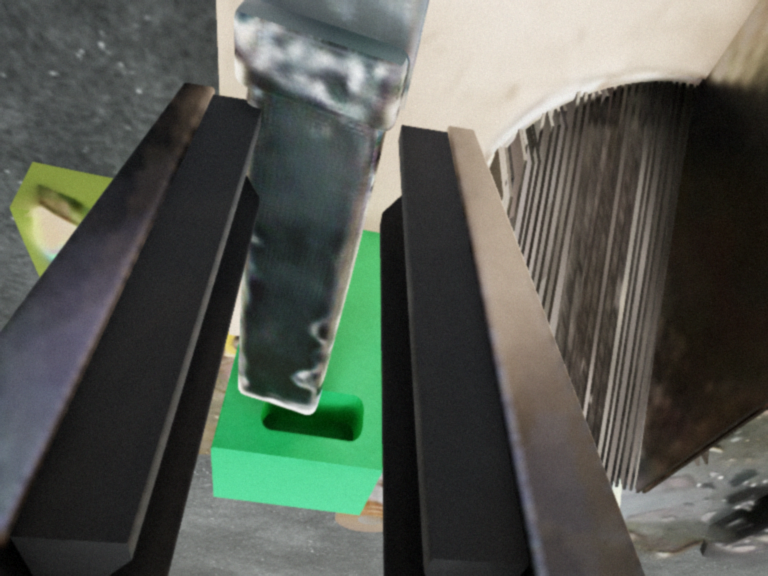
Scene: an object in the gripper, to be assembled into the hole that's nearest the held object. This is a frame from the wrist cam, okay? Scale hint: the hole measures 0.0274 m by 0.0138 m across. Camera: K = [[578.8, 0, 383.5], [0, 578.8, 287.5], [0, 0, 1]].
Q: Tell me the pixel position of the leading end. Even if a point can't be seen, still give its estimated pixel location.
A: (279, 395)

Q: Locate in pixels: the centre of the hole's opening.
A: (313, 411)

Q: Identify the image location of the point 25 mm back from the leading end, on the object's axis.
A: (286, 342)

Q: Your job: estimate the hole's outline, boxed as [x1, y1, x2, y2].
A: [260, 383, 363, 440]

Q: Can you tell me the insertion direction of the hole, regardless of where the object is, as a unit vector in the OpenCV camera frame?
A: [-0.20, 0.62, 0.76]

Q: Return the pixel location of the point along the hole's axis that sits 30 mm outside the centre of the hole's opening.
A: (327, 352)

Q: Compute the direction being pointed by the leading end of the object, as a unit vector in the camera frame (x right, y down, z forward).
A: [-0.20, 0.64, 0.75]

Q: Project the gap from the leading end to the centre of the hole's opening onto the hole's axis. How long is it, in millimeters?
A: 2.4 mm

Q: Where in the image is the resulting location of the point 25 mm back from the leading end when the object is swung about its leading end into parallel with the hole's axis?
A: (286, 344)

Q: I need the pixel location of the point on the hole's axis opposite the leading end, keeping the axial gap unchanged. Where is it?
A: (314, 407)

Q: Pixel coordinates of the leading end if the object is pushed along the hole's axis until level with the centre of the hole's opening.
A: (278, 400)

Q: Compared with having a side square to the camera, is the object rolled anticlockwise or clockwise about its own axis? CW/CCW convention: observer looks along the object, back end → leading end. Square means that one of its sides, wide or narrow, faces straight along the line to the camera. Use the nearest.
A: clockwise

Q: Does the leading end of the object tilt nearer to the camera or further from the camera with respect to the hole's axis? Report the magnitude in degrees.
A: 1° nearer

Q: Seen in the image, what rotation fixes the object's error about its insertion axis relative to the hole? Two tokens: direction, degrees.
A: anticlockwise 10

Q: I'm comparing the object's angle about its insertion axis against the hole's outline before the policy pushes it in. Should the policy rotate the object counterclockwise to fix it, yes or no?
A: Yes.

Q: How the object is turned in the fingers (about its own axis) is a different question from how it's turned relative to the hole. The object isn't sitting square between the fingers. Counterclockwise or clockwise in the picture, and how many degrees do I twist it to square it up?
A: Counterclockwise, 13°

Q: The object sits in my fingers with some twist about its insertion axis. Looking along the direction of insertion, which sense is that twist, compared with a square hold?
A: Clockwise

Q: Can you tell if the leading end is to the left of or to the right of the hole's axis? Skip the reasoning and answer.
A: left

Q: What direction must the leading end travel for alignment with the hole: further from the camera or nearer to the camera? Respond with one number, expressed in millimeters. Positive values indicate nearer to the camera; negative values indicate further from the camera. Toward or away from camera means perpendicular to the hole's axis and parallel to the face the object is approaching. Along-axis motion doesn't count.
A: 1.8

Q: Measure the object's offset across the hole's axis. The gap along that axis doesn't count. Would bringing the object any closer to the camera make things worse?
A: No
